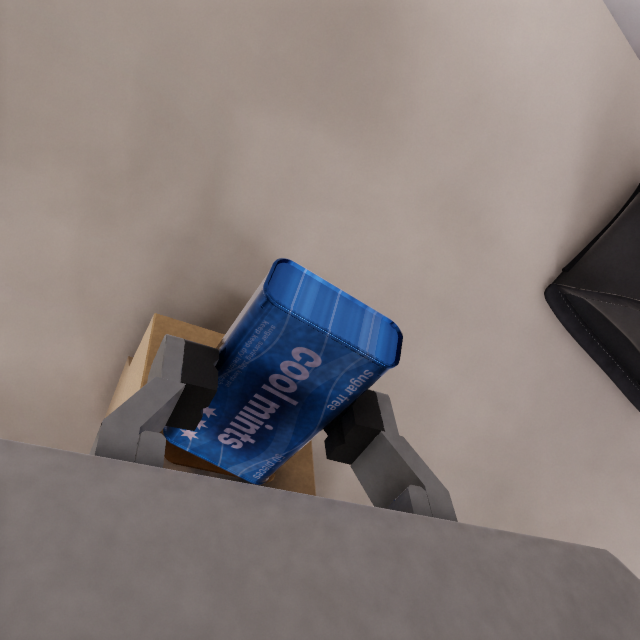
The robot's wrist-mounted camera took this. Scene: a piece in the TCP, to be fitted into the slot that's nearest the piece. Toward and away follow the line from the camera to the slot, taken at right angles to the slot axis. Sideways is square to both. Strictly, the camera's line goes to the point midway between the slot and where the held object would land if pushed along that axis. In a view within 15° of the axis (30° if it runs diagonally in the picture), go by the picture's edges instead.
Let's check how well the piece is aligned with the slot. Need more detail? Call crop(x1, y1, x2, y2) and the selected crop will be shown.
crop(60, 210, 440, 590)
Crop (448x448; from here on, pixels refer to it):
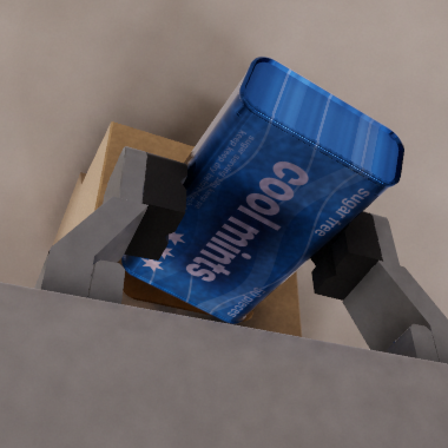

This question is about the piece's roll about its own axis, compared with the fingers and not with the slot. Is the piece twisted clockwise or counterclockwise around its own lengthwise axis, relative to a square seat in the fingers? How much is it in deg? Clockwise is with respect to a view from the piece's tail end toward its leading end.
clockwise, 15°

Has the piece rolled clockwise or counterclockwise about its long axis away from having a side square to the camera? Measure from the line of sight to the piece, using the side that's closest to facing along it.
counterclockwise

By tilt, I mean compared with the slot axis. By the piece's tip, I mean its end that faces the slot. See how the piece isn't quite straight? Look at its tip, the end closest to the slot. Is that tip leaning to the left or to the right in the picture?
Left

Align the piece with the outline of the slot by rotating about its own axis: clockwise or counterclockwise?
counterclockwise

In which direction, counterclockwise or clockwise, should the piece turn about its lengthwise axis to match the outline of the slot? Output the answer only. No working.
counterclockwise

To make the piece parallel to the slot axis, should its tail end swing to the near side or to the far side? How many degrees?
far side, 6°

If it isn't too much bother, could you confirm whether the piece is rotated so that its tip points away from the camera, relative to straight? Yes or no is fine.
Yes

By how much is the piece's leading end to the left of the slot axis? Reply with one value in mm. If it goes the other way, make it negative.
1.7
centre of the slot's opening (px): [190, 283]
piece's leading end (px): [189, 275]
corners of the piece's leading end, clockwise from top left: [138, 221], [255, 281], [240, 330], [114, 268]
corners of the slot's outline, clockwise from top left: [126, 241], [253, 272], [254, 324], [118, 296]
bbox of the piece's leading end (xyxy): [114, 221, 255, 330]
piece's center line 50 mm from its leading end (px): [267, 186]
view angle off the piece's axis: 34°
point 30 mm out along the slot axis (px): [233, 224]
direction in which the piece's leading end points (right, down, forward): [-0.50, 0.57, 0.65]
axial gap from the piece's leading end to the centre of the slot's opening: 2.3 mm
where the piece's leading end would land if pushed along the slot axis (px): [186, 279]
